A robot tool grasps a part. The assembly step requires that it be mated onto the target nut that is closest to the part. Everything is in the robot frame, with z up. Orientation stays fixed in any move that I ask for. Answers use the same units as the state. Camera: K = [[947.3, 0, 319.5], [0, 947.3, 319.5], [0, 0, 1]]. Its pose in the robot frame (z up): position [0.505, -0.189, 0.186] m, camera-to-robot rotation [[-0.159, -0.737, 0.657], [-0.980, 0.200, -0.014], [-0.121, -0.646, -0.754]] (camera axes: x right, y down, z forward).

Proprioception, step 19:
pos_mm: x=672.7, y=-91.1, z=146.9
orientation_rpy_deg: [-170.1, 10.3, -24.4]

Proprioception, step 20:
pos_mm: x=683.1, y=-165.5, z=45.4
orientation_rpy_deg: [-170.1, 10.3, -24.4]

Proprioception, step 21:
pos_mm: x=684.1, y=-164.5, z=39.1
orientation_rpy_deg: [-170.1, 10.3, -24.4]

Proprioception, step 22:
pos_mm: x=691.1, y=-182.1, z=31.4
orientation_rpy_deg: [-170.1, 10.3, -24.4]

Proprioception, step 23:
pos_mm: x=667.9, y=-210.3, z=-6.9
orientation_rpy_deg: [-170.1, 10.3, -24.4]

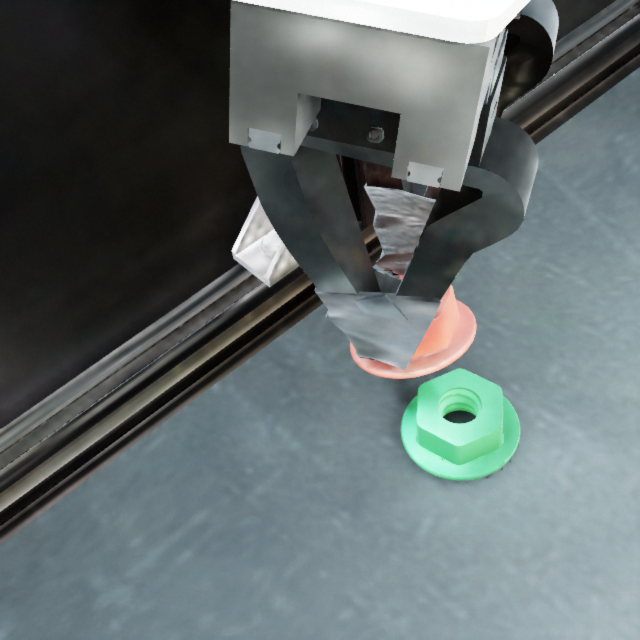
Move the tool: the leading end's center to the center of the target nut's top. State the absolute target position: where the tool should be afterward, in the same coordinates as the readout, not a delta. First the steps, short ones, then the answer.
Now at x=667.9, y=-210.3, z=-6.9
Move by x=-8.4, y=-10.2, z=-23.1
x: 667.9 - 8.4 = 659.5
y: -210.3 - 10.2 = -220.5
z: -6.9 - 23.1 = -30.0
Answer: x=659.5, y=-220.5, z=-30.0
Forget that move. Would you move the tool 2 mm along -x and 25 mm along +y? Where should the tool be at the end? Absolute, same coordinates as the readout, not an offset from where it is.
x=665.9, y=-185.3, z=-6.9
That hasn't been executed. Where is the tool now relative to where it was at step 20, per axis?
x=-15.2, y=-44.8, z=-52.3
